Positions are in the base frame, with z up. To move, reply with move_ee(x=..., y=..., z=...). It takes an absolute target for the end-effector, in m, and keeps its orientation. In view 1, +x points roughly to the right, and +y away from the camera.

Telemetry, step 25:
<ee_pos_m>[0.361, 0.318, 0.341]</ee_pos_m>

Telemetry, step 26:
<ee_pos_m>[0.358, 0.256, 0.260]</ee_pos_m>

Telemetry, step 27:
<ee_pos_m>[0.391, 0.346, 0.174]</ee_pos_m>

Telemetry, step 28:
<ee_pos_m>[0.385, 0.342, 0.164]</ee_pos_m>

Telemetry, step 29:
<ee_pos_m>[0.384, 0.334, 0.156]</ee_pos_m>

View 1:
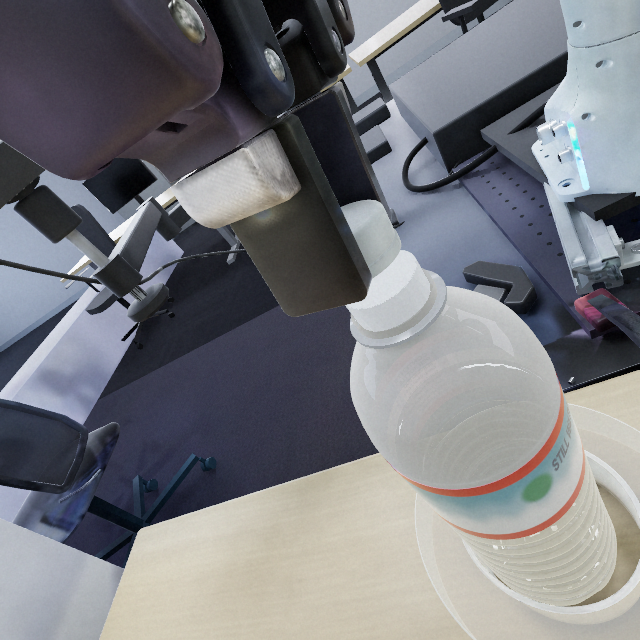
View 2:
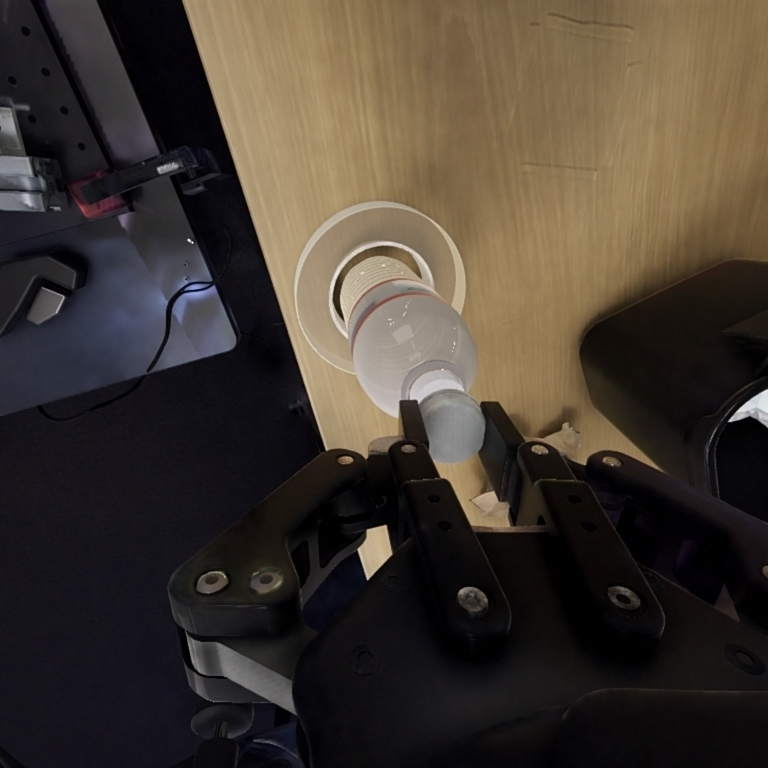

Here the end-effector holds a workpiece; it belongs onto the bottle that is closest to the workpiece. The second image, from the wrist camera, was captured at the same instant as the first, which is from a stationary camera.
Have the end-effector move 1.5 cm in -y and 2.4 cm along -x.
move_ee(x=0.360, y=0.319, z=0.156)
